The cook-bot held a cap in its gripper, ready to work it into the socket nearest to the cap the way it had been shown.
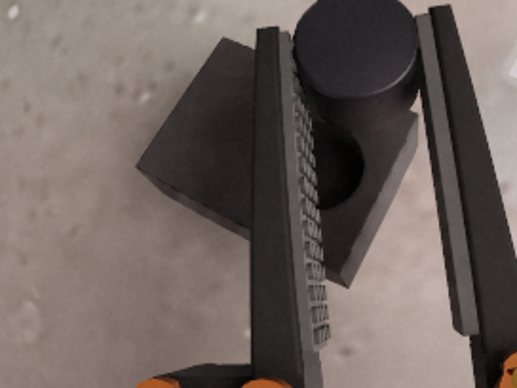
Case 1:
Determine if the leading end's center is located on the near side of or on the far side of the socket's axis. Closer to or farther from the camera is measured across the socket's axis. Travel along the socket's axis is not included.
far side
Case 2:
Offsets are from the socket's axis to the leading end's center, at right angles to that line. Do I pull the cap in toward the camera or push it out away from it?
Pull it in toward the camera, 2.4 mm.
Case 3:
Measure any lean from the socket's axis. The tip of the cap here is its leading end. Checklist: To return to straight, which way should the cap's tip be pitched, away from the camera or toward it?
The tip should be pitched 4.1° toward the camera.
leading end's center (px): (362, 79)
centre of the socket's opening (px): (315, 164)
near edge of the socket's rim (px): (326, 209)
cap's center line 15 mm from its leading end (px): (357, 47)
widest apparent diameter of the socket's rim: 97 px
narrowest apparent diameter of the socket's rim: 88 px
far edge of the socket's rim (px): (306, 122)
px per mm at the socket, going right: 3.6
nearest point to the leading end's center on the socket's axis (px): (293, 105)
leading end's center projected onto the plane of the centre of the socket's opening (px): (371, 142)
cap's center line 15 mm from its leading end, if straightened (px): (357, 42)
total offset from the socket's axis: 16.7 mm
